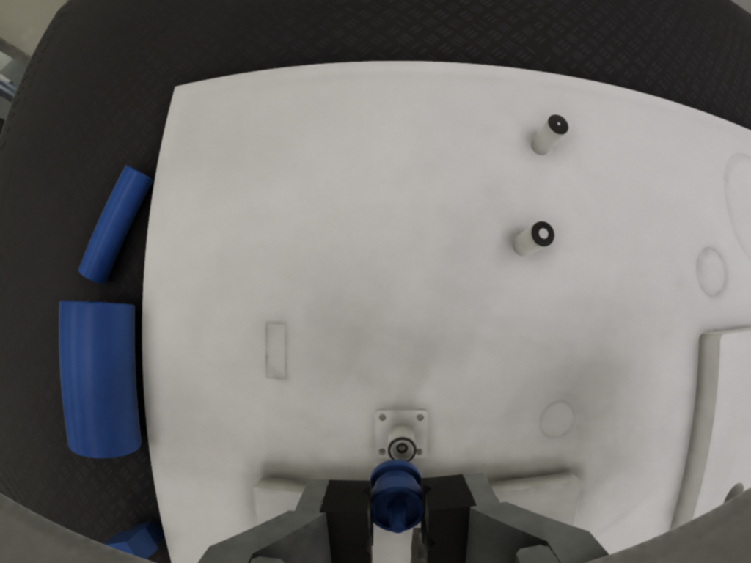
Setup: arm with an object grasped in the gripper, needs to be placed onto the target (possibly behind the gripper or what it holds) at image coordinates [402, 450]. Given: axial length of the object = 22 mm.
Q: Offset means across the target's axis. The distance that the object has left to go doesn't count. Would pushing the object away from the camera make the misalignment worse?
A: Yes
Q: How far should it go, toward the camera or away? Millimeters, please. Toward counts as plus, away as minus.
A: +5.4 mm
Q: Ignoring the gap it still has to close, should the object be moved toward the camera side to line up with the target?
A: Yes
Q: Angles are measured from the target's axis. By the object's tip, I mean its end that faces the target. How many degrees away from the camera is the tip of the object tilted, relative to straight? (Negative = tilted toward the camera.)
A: -2.6°
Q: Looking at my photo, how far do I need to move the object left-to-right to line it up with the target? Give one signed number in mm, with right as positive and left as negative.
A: +2.2 mm
